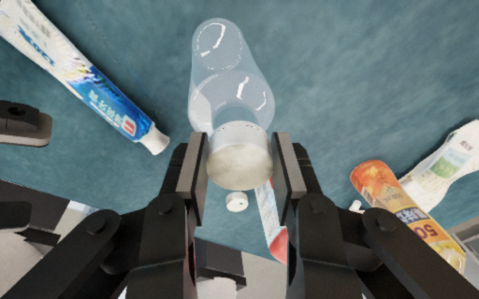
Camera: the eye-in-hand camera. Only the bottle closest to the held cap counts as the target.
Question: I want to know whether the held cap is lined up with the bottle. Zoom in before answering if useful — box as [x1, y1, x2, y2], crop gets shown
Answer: [190, 70, 290, 170]
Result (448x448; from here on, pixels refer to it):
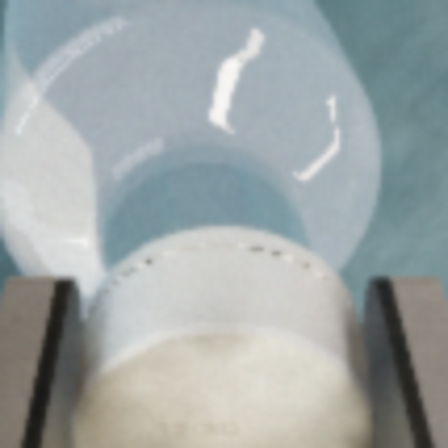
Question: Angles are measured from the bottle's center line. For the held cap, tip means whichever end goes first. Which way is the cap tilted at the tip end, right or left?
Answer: Right
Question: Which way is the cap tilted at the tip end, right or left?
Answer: Right
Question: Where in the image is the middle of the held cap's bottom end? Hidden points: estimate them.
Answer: (222, 339)
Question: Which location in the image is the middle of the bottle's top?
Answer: (213, 309)
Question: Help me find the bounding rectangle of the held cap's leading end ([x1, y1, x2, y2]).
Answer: [85, 224, 359, 434]
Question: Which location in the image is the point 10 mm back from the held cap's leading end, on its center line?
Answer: (222, 399)
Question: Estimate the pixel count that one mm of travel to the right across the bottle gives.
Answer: 8.4
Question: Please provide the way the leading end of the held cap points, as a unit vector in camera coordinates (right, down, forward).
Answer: [-0.01, -0.66, 0.75]
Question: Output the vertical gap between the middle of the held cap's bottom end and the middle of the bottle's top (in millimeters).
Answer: 5.9 mm
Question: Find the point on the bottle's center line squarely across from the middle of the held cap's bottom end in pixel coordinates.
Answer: (219, 340)
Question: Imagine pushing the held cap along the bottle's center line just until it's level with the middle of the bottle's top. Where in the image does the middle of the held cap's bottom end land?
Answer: (216, 307)
